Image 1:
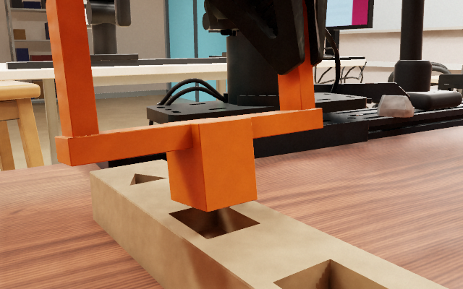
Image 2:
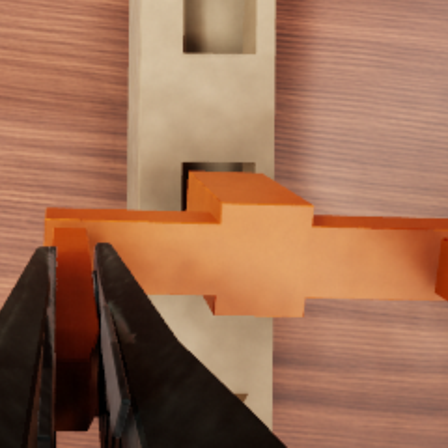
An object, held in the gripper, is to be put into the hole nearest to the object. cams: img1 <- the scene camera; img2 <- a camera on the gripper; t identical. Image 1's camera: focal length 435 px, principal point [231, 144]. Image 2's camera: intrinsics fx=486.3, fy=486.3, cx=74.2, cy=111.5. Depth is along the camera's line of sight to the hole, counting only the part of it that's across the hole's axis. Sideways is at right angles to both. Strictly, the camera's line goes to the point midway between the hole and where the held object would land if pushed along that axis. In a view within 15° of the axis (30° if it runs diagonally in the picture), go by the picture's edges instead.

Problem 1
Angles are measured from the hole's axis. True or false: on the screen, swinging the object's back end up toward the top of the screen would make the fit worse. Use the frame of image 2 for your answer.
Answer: False

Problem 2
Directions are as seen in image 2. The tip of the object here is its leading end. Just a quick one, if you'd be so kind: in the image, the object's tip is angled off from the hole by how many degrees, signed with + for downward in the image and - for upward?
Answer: -6.7°

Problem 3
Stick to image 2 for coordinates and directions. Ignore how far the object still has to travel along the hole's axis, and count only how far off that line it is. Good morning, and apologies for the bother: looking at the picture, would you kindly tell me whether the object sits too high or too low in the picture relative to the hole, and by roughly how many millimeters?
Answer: Too low, by 1.6 mm

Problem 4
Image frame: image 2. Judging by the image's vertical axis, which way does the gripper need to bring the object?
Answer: Up

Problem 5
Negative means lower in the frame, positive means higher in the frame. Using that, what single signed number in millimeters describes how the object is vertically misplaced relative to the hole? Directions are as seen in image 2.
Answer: -1.6 mm
